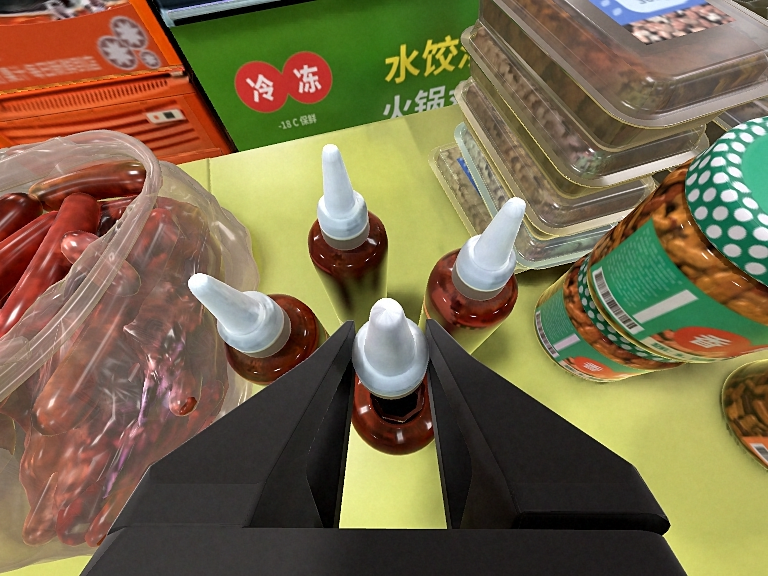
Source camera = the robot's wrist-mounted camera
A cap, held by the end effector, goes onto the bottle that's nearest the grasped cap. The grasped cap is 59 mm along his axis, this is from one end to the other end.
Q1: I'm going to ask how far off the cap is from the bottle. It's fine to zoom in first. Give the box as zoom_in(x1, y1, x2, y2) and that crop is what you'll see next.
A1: zoom_in(310, 270, 480, 440)
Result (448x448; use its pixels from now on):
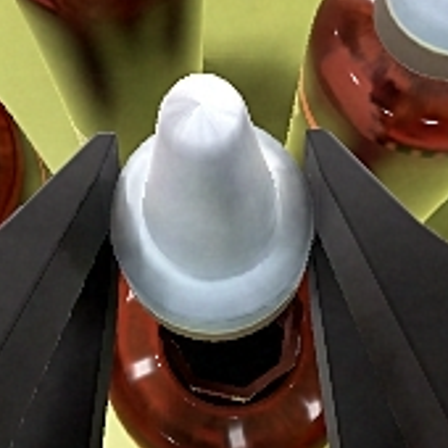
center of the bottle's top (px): [231, 319]
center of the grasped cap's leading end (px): [213, 244]
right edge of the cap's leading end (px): [306, 244]
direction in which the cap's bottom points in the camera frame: [0.03, 0.42, 0.91]
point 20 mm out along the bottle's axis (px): [231, 301]
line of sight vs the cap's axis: 11°

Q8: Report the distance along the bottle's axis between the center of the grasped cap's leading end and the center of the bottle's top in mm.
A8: Can't tell exactly when looking along the axis: roughly 0 to 14 mm. A look from the side would settle it.
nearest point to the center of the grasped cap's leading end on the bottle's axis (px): [231, 315]
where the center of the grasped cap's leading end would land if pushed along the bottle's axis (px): [214, 251]

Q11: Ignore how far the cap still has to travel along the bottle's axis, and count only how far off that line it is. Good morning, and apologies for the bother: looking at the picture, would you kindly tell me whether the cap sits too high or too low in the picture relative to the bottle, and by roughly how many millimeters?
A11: Too high, by 10 mm

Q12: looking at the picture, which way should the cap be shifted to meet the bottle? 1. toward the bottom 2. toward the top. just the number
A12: 1
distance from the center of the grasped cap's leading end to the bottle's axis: 11 mm
